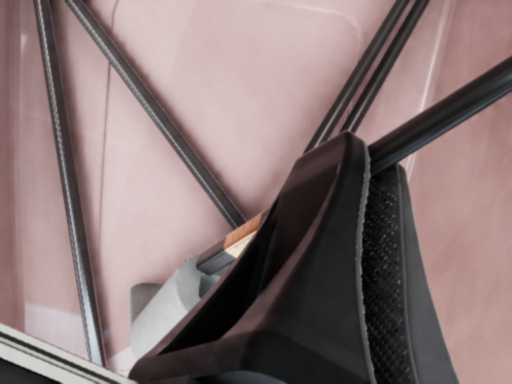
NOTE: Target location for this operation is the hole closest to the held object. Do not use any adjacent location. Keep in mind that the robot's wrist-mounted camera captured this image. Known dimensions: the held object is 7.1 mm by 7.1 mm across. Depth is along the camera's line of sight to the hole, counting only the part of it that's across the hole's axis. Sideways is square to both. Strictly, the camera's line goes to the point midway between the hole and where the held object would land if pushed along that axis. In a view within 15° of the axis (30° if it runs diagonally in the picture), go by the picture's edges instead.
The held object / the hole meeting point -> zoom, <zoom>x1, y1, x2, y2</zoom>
<zoom>120, 180, 270, 330</zoom>
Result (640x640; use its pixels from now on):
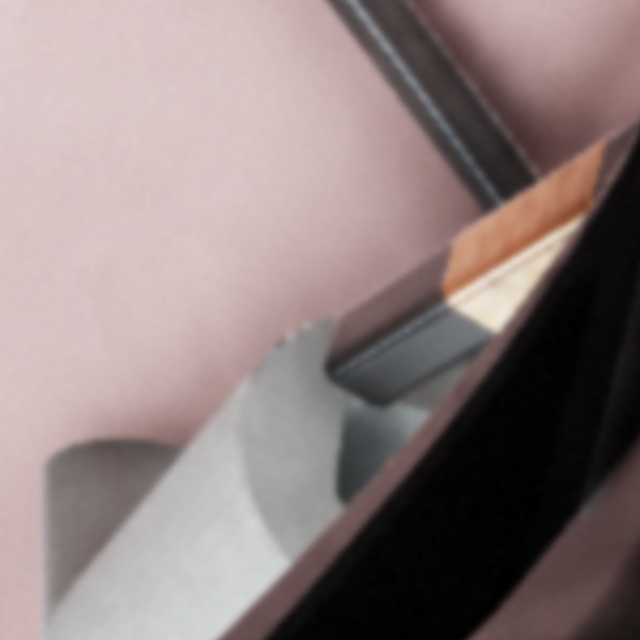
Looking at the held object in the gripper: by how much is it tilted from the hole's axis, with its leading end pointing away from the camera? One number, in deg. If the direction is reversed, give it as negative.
+2
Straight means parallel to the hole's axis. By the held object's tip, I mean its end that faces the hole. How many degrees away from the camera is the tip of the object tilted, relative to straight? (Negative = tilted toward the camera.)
2°
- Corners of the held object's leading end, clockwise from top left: (337, 306), (407, 345), (386, 417), (315, 378)
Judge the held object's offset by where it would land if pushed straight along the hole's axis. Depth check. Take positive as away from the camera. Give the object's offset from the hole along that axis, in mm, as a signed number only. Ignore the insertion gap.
+4.3
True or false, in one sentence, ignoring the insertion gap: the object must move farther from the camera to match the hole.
False, it must not move farther from the camera.
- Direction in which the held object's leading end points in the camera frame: [-0.59, 0.42, 0.69]
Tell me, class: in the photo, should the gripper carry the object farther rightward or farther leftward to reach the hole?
It should carry it farther rightward.
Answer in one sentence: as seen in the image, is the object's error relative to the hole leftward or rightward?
Its error is leftward.
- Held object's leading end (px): (362, 361)
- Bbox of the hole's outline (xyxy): [331, 385, 472, 549]
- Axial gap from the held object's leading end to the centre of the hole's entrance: 0.7 mm
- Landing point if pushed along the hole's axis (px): (358, 365)
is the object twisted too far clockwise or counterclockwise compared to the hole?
clockwise
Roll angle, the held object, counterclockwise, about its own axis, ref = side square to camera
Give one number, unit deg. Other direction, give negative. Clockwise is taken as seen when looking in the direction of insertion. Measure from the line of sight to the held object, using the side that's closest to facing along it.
+35
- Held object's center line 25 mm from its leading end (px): (537, 252)
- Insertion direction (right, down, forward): [-0.48, 0.56, 0.68]
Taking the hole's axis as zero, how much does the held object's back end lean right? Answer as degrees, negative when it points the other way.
+10
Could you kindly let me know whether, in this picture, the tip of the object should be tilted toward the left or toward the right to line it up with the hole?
The tip should be tilted toward the right.
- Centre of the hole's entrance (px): (404, 467)
